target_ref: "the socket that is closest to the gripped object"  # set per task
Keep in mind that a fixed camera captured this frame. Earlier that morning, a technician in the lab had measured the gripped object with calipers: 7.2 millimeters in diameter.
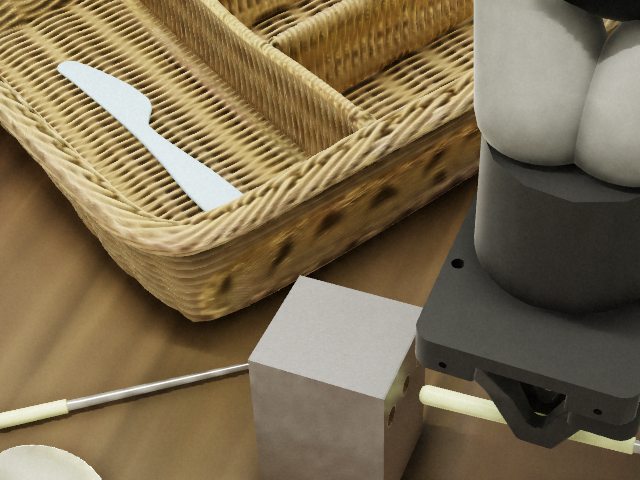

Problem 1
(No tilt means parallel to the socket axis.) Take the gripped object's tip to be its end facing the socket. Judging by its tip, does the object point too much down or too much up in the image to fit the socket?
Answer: down
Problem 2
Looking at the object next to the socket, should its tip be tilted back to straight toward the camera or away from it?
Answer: Its tip should be tilted back toward the camera.
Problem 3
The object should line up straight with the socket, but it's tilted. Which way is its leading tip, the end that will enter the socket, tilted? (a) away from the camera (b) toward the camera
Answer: a
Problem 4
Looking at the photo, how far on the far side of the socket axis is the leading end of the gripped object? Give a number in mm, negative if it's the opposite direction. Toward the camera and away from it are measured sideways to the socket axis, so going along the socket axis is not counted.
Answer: -1
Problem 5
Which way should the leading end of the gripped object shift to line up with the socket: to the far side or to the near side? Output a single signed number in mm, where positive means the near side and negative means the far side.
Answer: -1
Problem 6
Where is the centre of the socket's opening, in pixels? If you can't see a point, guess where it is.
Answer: x=406, y=385
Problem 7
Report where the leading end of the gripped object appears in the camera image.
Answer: x=420, y=393
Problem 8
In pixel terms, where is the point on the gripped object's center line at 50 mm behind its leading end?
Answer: x=551, y=425
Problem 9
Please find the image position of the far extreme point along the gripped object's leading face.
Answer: x=422, y=393
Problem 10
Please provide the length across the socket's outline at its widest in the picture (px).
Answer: 21 px
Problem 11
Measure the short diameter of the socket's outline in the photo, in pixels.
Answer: 4 px
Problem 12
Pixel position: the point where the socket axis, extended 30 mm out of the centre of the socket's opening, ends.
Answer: x=482, y=407
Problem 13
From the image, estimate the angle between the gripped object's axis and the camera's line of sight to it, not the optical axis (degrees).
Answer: 75.8 degrees
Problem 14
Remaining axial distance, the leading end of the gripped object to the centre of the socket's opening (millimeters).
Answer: 6 mm
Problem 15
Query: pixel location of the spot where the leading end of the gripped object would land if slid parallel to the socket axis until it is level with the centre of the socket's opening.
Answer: x=404, y=388
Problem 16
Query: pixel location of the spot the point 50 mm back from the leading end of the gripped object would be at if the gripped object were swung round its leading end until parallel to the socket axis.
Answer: x=550, y=430
